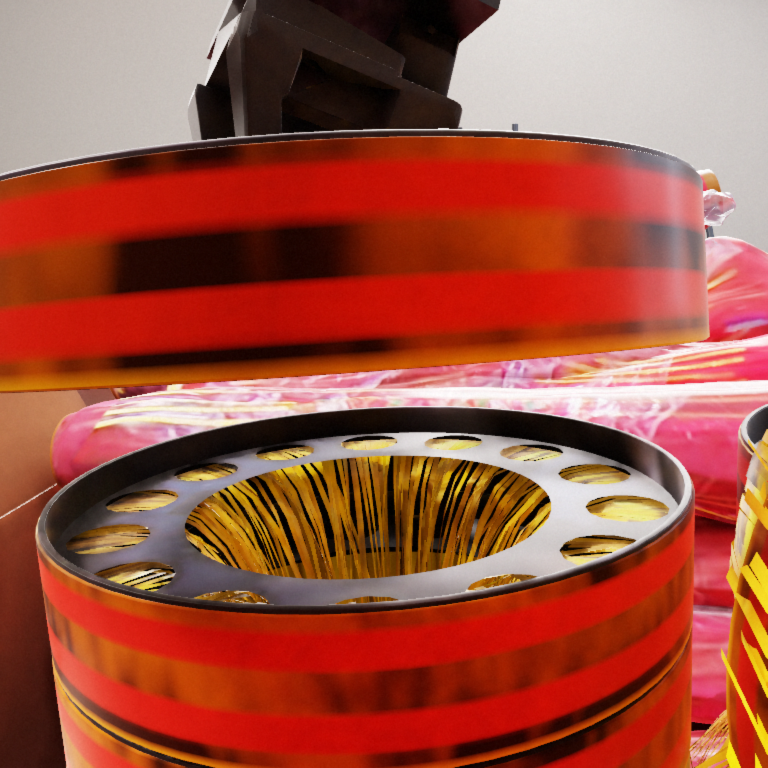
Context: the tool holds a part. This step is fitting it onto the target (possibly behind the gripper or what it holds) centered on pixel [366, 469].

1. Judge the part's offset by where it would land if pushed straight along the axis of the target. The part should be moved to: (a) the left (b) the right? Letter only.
b
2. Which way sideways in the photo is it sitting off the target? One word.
left
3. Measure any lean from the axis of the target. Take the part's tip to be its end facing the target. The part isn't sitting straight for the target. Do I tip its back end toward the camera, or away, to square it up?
Toward
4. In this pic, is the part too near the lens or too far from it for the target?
Too near
